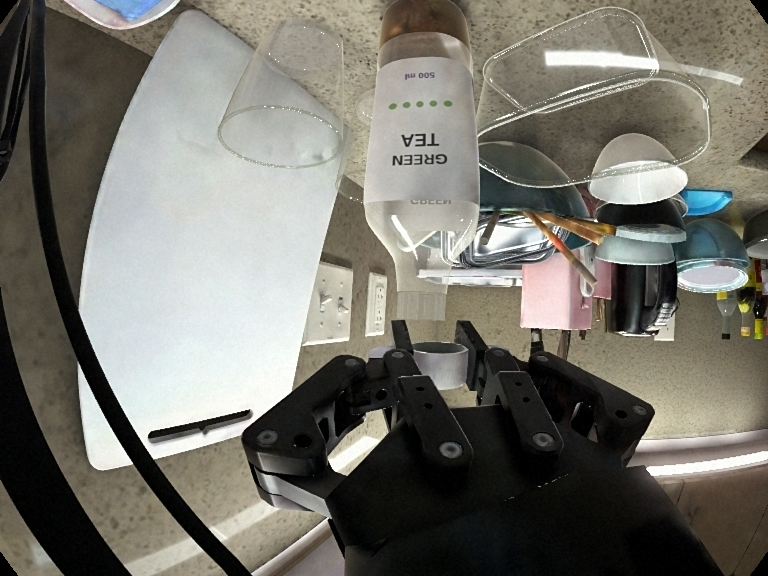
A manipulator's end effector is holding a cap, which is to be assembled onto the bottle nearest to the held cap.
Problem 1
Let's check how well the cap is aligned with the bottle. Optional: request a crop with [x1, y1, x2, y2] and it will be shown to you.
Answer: [370, 300, 510, 440]
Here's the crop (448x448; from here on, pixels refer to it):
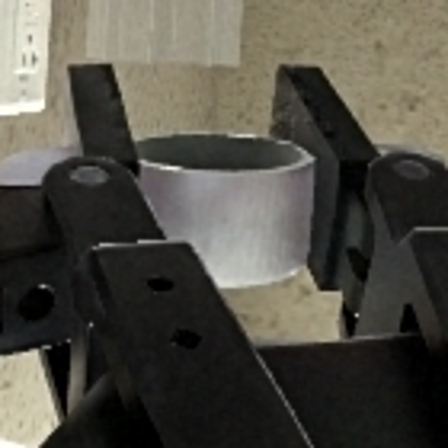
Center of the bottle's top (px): [161, 61]
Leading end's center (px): [215, 151]
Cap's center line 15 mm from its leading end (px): [210, 246]
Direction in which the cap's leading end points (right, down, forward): [0.03, -1.00, -0.02]
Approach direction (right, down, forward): [0.06, -1.00, 0.06]
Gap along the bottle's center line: 12.7 mm
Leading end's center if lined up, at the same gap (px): [156, 139]
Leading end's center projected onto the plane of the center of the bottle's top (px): [220, 67]
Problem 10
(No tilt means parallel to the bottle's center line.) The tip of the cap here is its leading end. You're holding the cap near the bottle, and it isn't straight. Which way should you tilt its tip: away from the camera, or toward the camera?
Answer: away
